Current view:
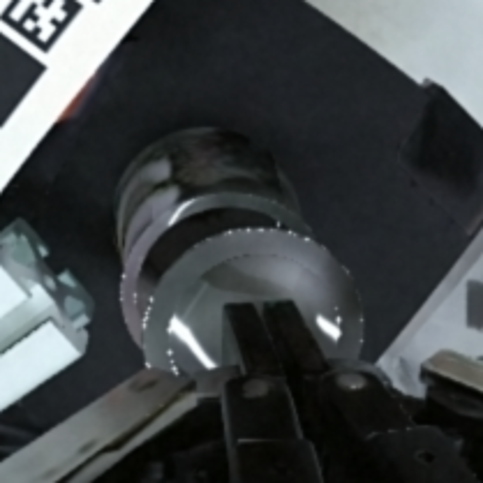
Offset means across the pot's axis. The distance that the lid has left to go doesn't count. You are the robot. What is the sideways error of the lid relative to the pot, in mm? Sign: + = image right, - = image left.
+4.2 mm
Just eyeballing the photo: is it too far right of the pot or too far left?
It's too far right.
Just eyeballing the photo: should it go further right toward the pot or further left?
It should go further left.
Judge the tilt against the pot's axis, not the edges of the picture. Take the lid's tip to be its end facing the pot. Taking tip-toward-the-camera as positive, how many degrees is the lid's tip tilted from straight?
-4 degrees
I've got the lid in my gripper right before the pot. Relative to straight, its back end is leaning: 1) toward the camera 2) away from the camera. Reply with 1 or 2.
1
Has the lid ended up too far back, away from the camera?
Yes
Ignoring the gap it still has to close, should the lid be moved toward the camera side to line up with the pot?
Yes
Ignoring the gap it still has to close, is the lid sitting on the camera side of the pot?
No
